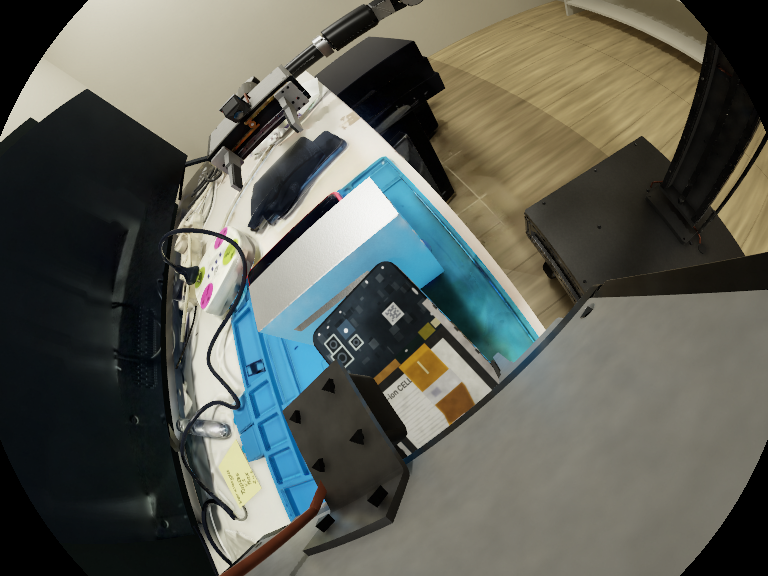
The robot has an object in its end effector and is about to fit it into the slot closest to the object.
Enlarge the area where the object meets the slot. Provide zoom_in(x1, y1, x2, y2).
zoom_in(240, 160, 590, 510)
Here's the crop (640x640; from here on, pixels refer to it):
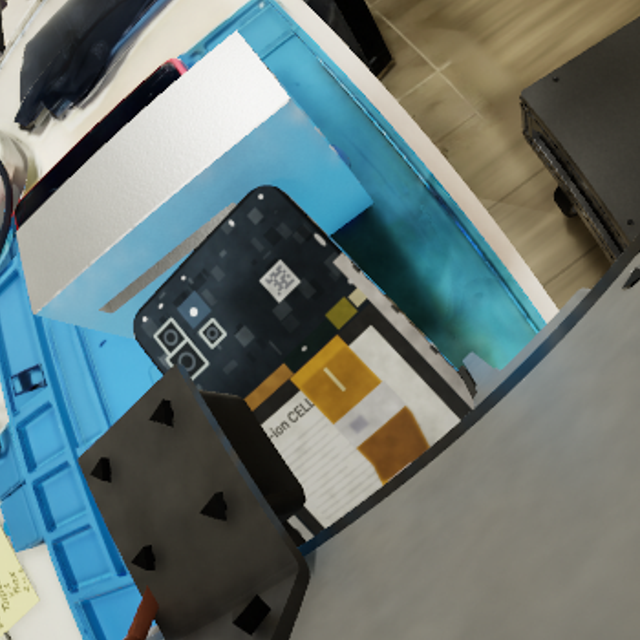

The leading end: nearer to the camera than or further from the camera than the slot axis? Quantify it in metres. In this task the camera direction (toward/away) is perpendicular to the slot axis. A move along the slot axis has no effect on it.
nearer, 0.0251 m

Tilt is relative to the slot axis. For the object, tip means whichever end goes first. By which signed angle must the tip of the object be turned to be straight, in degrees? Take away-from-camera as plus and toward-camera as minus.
+10°

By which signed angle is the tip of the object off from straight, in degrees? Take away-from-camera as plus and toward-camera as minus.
-10°

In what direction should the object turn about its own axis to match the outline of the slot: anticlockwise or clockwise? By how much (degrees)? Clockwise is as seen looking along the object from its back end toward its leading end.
0°

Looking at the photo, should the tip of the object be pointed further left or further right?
It should be pointed further right.

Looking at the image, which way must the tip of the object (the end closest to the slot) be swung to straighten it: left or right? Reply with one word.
right

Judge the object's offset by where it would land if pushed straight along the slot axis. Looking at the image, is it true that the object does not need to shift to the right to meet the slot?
Yes

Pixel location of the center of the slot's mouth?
(167, 262)

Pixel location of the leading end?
(195, 254)

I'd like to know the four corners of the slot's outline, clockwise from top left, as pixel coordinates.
(97, 310), (232, 201), (244, 209), (111, 314)

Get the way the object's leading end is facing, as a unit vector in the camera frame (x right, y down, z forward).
[-0.65, -0.69, 0.31]

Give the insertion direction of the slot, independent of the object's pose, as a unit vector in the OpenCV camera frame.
[-0.42, -0.75, 0.51]

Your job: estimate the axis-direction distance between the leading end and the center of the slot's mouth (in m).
0.0176 m

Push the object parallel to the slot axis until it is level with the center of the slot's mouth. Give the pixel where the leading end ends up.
(177, 216)
